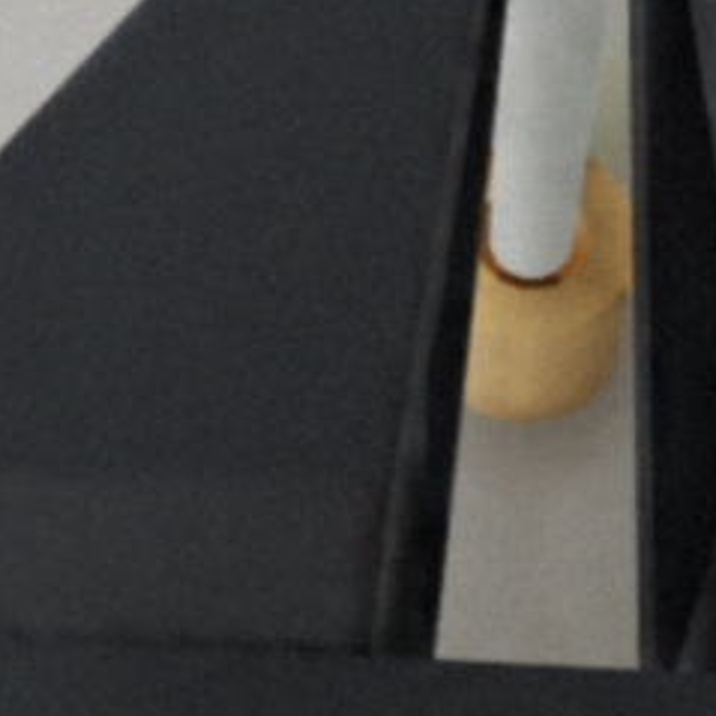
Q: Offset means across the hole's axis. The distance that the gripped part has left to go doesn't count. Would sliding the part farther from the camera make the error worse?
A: No
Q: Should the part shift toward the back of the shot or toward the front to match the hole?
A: Toward the back
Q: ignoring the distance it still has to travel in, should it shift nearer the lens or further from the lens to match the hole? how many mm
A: further from the lens, 1.8 mm
